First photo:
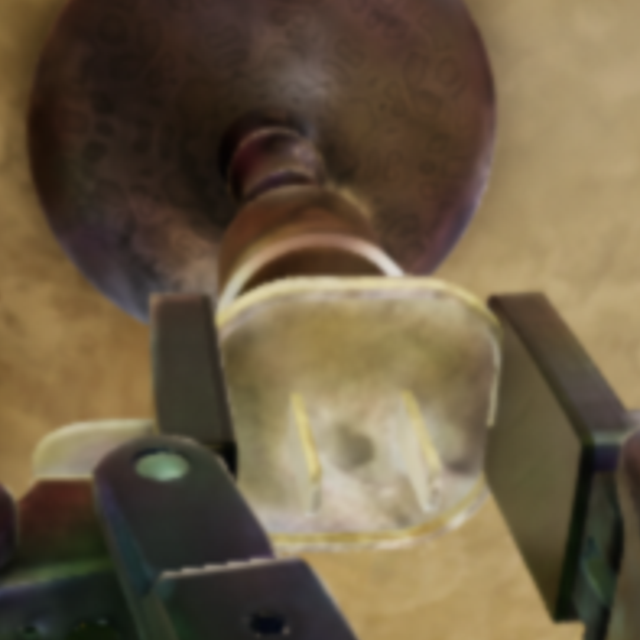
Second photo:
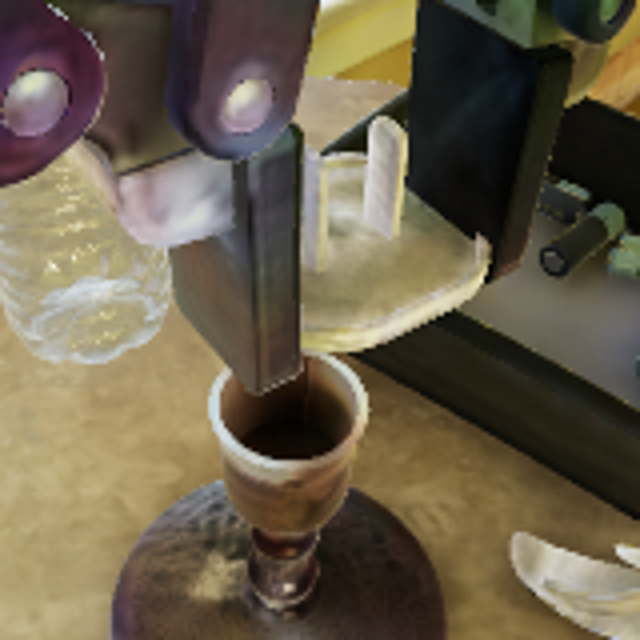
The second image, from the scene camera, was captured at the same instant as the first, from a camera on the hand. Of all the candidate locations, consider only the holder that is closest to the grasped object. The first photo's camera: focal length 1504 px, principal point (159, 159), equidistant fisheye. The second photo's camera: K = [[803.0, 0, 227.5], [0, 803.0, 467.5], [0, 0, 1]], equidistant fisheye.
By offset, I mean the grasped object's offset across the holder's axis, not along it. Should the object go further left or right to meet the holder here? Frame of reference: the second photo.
left

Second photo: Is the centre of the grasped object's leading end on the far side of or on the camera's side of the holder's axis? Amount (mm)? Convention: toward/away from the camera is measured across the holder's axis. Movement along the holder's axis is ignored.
Camera's side, 6 mm

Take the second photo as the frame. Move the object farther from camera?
Yes
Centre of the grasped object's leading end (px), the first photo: (347, 411)
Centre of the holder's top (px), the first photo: (316, 329)
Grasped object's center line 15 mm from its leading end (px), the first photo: (369, 477)
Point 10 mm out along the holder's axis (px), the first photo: (324, 360)
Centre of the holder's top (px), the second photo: (289, 403)
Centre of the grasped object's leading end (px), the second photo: (344, 250)
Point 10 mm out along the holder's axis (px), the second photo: (290, 367)
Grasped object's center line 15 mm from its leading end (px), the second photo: (349, 161)
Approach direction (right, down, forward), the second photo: [0.03, 0.57, 0.82]
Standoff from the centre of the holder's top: 42 mm
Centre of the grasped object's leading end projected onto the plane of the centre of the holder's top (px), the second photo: (326, 434)
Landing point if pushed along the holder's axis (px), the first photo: (307, 269)
